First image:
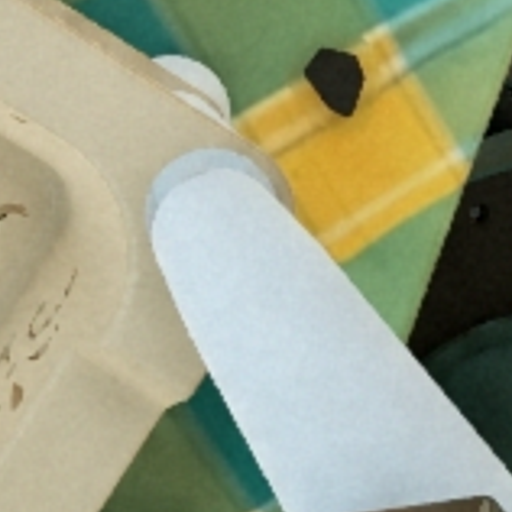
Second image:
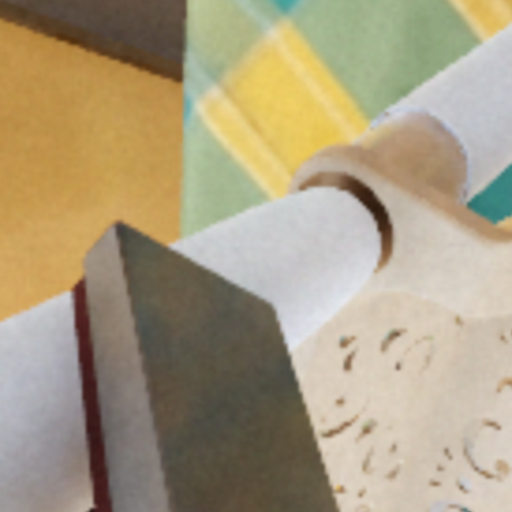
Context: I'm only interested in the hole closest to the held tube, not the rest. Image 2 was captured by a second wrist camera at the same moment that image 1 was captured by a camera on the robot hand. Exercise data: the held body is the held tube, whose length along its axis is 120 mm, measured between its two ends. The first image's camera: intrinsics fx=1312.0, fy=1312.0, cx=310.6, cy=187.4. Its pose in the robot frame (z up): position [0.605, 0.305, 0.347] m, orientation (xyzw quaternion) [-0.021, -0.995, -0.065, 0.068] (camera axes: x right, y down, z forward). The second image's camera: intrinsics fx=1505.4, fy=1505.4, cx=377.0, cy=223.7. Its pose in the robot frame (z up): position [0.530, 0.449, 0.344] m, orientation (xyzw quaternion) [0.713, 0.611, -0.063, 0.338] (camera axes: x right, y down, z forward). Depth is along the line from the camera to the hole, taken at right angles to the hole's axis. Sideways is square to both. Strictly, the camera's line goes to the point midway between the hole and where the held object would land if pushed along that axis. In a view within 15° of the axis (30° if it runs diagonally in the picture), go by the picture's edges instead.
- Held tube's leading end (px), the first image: [213, 226]
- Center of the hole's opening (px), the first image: [212, 215]
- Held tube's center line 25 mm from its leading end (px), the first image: [282, 330]
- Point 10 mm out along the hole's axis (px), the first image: [217, 228]
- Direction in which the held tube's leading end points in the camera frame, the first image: [-0.35, -0.40, 0.85]
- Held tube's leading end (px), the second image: [327, 242]
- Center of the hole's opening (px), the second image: [342, 225]
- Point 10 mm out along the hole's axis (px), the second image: [303, 255]
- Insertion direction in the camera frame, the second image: [0.50, -0.41, 0.76]
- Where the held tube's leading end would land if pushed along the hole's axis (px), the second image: [346, 226]
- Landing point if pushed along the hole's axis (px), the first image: [210, 220]

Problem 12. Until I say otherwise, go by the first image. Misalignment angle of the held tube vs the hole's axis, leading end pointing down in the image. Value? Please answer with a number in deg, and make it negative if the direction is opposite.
-16.6

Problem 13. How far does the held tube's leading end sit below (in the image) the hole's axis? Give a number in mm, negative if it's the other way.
0.6

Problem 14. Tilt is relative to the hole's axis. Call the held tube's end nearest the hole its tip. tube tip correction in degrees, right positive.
12.8
